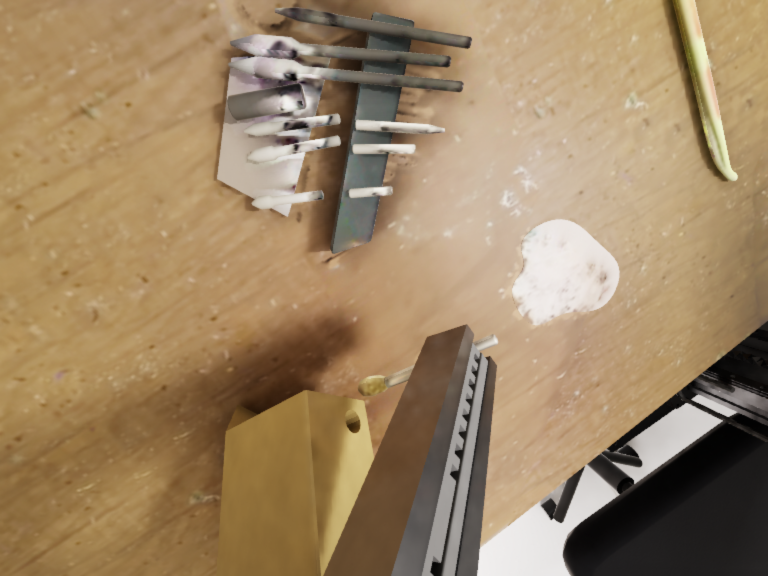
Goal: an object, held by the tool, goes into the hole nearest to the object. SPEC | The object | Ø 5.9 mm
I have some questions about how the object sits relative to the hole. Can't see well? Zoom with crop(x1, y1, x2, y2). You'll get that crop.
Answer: crop(300, 340, 420, 460)
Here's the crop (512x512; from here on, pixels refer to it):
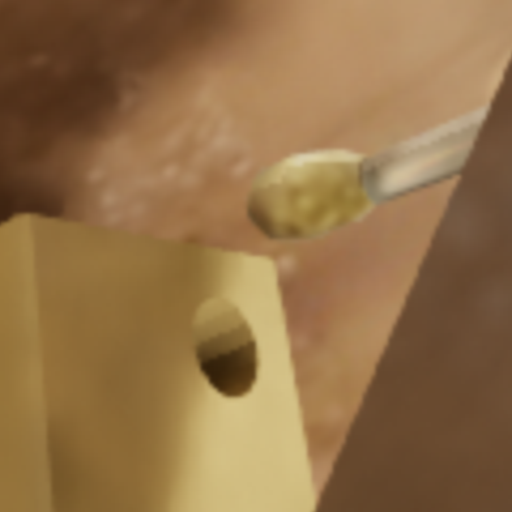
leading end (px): [258, 213]
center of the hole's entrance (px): [226, 346]
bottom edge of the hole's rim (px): [244, 396]
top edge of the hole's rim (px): [207, 298]
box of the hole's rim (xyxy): [192, 297, 258, 398]
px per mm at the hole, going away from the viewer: 9.3
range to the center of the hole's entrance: 10.3 cm
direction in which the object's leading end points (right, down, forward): [-0.77, 0.44, 0.46]
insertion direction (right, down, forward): [-0.78, 0.48, 0.39]
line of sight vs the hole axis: 52°
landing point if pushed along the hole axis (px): [241, 221]

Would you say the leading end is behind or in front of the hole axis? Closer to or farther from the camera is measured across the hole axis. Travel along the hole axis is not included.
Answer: behind

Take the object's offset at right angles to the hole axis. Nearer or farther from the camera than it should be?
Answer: farther

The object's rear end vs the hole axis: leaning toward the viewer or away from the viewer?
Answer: toward

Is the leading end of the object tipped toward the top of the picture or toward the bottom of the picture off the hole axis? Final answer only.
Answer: up

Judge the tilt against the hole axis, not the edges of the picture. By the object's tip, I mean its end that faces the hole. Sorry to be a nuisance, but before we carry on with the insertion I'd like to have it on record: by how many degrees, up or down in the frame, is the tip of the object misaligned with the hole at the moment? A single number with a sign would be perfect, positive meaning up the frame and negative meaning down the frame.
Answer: +3°
